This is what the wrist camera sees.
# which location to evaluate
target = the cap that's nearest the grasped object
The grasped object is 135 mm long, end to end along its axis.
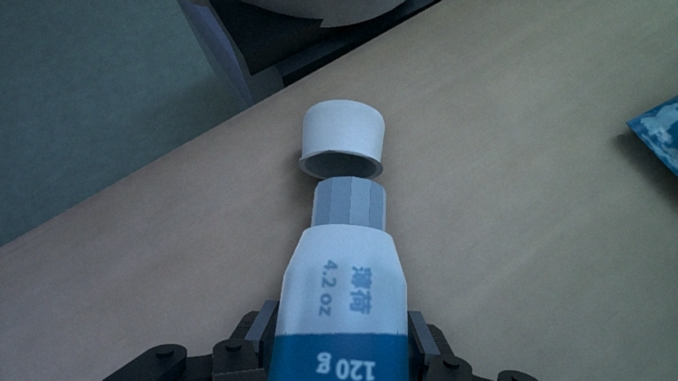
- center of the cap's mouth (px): (340, 167)
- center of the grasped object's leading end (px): (350, 191)
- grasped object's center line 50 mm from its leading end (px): (343, 303)
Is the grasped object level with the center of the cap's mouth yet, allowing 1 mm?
no
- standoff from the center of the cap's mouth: 12 mm
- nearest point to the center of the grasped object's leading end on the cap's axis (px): (338, 191)
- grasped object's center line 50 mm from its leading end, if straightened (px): (342, 304)
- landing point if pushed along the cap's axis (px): (352, 168)
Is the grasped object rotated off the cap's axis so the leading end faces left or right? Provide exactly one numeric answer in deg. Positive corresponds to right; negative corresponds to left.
0
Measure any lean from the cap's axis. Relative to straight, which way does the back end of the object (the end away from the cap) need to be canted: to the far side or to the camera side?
Far side
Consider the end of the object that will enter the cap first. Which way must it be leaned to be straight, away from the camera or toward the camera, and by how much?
Toward the camera, 6°
